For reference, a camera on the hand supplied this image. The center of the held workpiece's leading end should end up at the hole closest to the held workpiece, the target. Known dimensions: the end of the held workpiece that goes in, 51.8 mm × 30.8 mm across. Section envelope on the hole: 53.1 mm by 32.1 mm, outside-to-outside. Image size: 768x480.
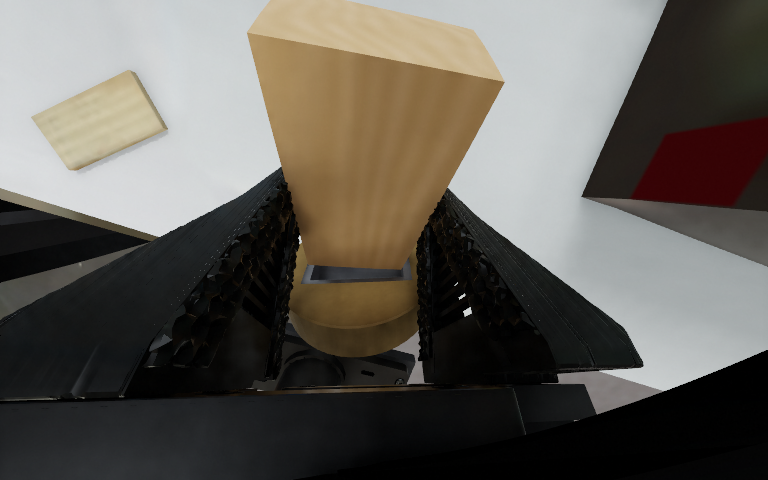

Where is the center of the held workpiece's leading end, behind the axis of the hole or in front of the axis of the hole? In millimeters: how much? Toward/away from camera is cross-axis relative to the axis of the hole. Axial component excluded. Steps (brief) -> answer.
Leading end at x=357, y=244, hole at x=358, y=260
Gap along the axis ≈ 12.3 mm
Pushed straight in, it lands at x=359, y=260
Its miss has a component of 0.1 px away from the viewer
Scale that way ≈ 1.03 px/mm
Offset = 0.1 / 1.03 = 0.1 mm
=> Behind, 0.1 mm
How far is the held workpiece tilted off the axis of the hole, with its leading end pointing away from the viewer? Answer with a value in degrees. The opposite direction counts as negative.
25
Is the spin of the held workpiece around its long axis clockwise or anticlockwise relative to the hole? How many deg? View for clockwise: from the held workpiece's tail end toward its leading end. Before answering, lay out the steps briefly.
Across its leading end, its midline runs from x=312, y=241 to x=399, y=247
Matched to the hole, that would run from x=312, y=240 to x=399, y=247
So it's rolled about 1° anticlockwise
=> Anticlockwise, 1°
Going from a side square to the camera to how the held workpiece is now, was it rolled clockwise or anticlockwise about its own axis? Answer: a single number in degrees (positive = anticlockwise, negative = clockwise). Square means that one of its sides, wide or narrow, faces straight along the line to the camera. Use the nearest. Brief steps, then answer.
Across its leading end, its midline runs from x=312, y=241 to x=399, y=247
Square to the camera, that would run from x=312, y=238 to x=399, y=249
So it's rolled about 4° anticlockwise
=> 4
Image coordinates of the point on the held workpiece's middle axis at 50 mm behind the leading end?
x=365, y=182
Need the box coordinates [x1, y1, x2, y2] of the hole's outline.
[309, 243, 404, 280]
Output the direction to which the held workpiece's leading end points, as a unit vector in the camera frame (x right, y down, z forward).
[-0.16, 0.52, 0.84]
